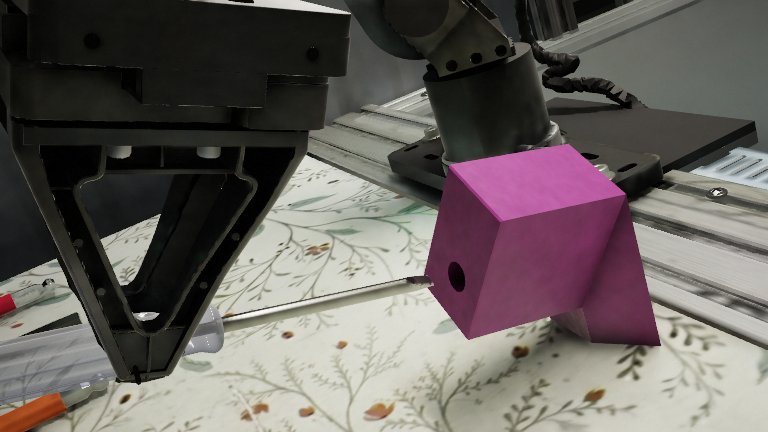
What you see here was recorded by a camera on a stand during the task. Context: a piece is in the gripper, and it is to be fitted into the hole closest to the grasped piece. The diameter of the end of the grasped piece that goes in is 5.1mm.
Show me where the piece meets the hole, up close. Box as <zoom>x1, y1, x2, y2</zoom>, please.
<zoom>350, 190, 500, 340</zoom>
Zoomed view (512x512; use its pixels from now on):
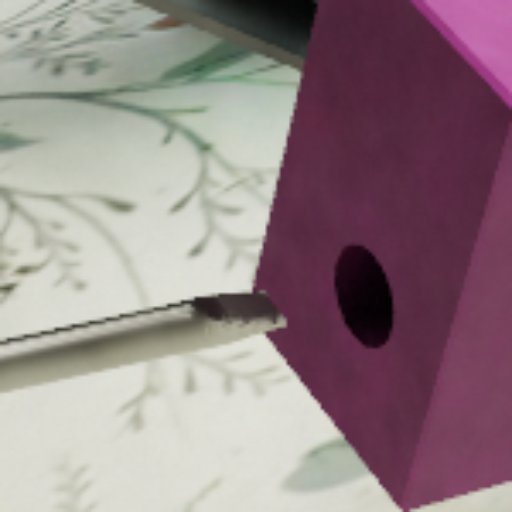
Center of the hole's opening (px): (363, 296)
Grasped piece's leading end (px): (274, 307)
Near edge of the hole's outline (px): (390, 289)
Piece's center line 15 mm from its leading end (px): (134, 338)
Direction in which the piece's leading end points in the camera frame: [0.89, -0.15, 0.43]
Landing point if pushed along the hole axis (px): (375, 282)

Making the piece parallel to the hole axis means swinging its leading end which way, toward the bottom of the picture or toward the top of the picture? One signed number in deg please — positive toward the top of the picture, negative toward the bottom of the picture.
1

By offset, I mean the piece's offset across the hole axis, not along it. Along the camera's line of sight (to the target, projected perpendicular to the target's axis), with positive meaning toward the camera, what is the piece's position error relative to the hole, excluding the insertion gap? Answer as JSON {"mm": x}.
{"mm": 3}

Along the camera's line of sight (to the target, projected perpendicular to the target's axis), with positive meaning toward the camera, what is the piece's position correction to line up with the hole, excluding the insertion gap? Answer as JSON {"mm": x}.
{"mm": -3}
